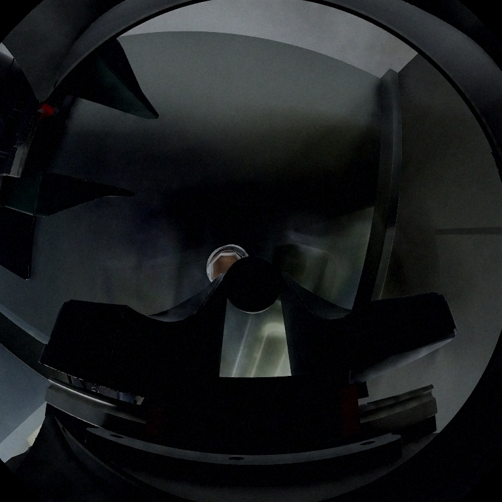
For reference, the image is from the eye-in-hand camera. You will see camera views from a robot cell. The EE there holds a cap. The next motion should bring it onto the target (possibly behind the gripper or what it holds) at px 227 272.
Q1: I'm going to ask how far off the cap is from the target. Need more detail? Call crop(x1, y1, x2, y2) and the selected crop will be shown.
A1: crop(190, 190, 330, 330)
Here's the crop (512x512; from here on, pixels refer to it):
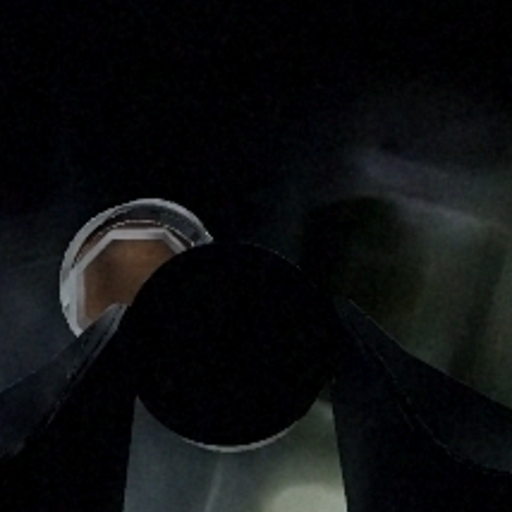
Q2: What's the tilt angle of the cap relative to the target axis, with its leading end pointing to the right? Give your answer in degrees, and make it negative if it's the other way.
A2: +5
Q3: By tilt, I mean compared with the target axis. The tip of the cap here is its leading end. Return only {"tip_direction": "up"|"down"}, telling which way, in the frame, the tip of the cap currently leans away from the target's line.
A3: {"tip_direction": "down"}
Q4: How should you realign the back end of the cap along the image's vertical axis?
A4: Tilt it down
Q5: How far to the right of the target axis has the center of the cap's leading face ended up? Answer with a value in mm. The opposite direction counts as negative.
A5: +18.6
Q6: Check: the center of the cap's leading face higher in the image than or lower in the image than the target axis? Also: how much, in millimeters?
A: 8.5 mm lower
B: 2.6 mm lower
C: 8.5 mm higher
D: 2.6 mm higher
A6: A
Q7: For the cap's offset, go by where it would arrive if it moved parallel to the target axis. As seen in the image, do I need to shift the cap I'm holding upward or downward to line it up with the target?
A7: upward
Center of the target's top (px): [137, 299]
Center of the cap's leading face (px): [230, 356]
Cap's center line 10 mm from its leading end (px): [228, 348]
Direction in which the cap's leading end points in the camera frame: [0.04, 0.31, 0.95]
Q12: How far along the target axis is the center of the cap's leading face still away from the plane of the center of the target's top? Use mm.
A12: Hard to tell when looking along the axis: probably 16 to 34 mm. A look from the side would settle it.
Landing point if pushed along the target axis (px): [224, 338]
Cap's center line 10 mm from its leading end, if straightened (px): [234, 367]
